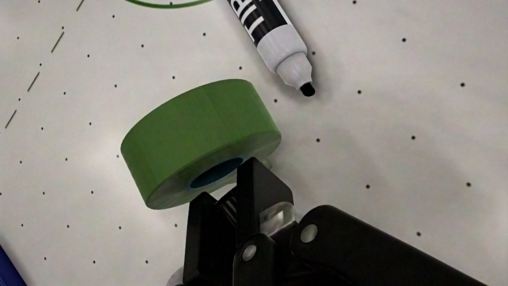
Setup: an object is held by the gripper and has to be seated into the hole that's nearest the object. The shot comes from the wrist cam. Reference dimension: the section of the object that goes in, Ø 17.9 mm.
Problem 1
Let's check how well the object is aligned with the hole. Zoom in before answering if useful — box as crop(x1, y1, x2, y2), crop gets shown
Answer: crop(160, 120, 270, 230)
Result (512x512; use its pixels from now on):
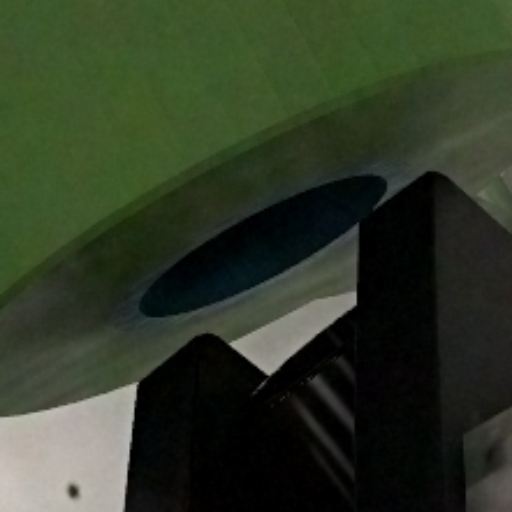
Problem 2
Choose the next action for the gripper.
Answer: Tilt the object's back end 11 degrees left and 18 degrees to the near side, pivoting on its leading end. Then guide it straight in.
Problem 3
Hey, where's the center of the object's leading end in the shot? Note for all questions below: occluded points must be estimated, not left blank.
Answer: [320, 347]
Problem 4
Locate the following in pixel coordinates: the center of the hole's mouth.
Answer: [264, 247]
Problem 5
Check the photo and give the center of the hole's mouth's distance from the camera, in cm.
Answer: 16.2 cm
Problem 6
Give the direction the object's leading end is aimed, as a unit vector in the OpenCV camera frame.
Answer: [-0.62, -0.78, -0.07]
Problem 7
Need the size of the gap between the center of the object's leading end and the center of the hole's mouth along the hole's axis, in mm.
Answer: 8.4
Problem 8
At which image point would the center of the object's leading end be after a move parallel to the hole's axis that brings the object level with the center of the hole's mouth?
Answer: [266, 246]
